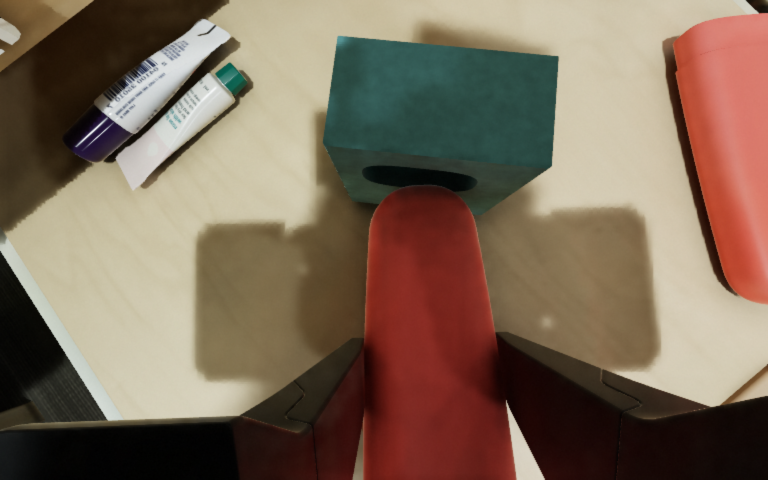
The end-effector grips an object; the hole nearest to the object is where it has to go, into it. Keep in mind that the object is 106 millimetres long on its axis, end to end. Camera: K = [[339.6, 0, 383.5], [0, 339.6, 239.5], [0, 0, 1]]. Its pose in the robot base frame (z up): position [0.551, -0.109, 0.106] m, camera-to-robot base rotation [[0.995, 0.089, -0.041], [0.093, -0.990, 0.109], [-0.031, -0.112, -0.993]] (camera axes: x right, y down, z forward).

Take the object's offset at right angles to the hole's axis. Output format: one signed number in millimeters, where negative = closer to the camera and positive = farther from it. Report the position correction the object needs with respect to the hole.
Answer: -7.5
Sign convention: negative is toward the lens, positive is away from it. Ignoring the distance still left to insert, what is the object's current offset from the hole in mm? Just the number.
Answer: 7.5
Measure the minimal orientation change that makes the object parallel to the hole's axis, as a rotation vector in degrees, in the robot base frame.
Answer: [7, 0, -9]
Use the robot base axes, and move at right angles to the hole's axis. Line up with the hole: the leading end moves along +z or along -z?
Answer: +z
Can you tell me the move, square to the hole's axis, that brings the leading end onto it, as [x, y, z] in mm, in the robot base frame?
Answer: [-0.7, 0.0, 7.4]
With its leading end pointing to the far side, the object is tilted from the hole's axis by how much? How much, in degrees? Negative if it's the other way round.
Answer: 7
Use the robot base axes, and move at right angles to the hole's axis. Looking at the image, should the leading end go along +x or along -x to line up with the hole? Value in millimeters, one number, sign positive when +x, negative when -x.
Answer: -0.7
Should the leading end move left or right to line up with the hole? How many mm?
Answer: Left, 0.4 mm
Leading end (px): [418, 189]
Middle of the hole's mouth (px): [418, 179]
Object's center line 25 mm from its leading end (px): [423, 262]
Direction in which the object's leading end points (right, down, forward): [-0.04, -0.97, 0.23]
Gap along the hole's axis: 1.1 mm
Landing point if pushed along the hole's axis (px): [419, 186]
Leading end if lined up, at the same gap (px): [418, 183]
